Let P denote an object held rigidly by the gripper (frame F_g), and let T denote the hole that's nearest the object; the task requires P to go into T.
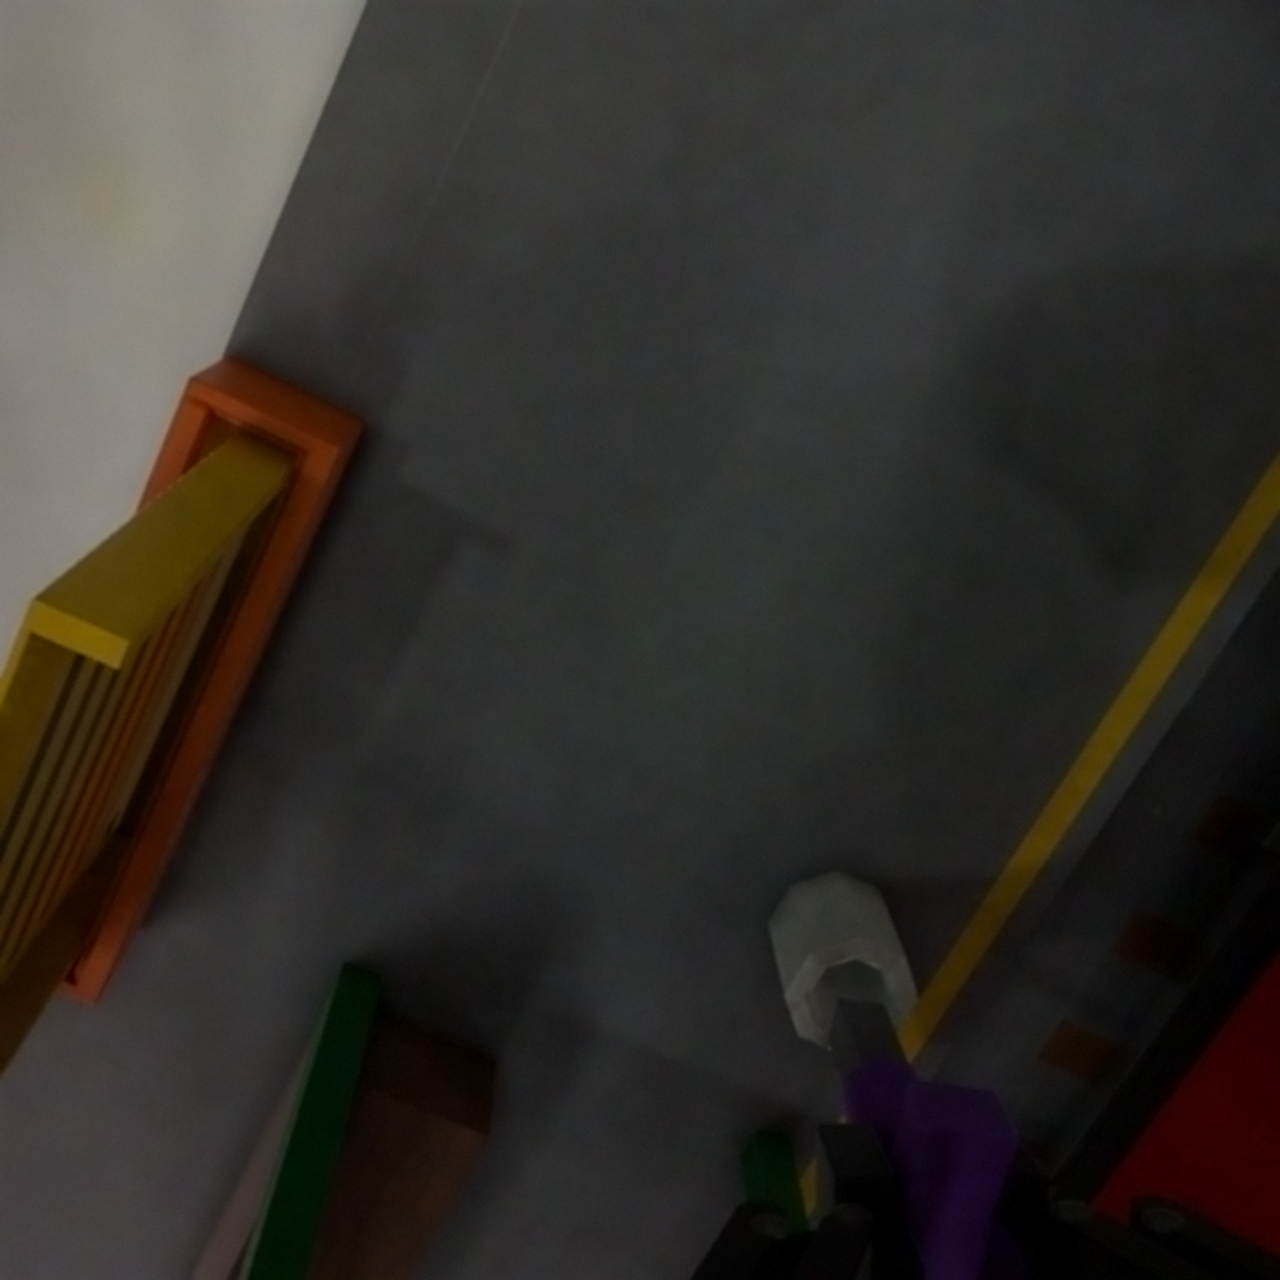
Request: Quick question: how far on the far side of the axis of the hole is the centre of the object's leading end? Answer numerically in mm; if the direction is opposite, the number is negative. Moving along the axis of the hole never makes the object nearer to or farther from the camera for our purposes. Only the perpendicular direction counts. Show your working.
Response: Leading end at [853, 1013], hole at [852, 998]
Gap along the axis ≈ 10.8 mm
Pushed straight in, it lands at [842, 977]
Its miss has a component of 23.0 px closer to the camera
Scale that way ≈ 4.89 px/mm
Offset = 23.0 / 4.89 = 4.7 mm
Answer: -4.7
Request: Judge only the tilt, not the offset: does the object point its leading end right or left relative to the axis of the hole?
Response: Left
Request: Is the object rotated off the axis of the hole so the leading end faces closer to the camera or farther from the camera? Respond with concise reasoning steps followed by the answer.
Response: Leading end at [853, 1013]
50 mm back along its center line: [922, 1203]
If it were straight, that would be at [921, 1235]
The difference has a component of 29.1 px closer to the camera
At about 6.04 px/mm, that's 29.1 / 6.04 = 4.8 mm
Its rear end leans asin(4.8 / 50) = 6° that way, so its leading end points farther from the camera
Answer: Farther
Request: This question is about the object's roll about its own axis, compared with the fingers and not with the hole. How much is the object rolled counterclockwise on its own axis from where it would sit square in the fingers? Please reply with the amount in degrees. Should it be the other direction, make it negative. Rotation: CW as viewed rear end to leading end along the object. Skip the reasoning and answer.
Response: -10
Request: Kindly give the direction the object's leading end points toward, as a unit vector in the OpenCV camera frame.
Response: [-0.03, -0.23, 0.97]
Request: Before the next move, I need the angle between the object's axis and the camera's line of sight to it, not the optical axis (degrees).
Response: 30°
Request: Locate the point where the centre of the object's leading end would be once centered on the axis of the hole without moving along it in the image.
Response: [863, 1035]
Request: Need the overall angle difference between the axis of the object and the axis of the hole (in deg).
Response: 6°
